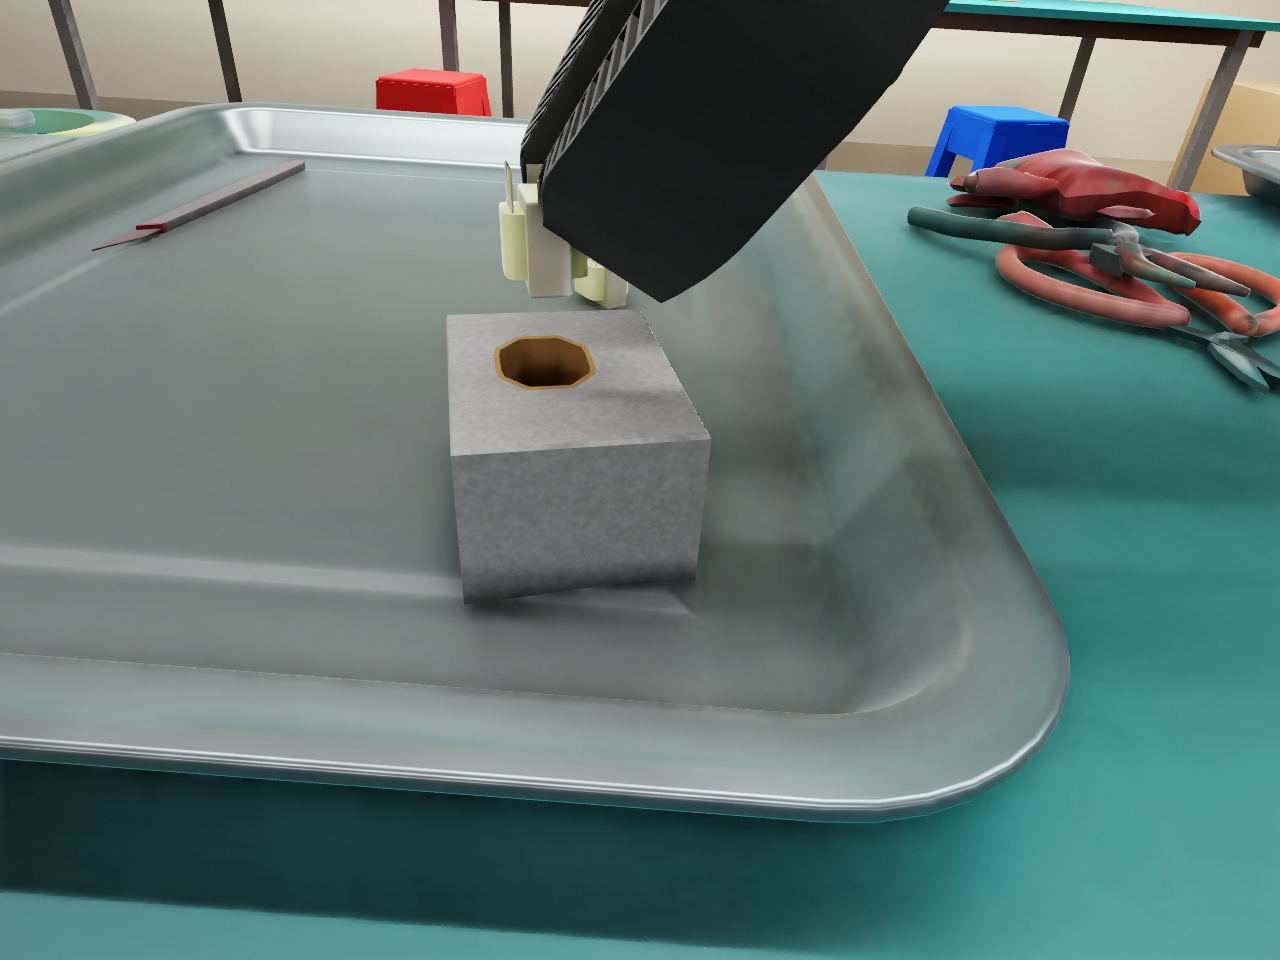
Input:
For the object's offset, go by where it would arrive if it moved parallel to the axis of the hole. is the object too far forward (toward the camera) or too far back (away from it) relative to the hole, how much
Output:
too far forward, 1.5 mm

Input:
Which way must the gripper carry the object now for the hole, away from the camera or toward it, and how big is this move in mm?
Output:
Away from the camera, 1.5 mm.

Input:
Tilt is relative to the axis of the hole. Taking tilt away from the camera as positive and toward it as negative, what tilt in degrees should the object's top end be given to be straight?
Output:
-5°

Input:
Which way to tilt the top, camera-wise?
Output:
Toward the camera.
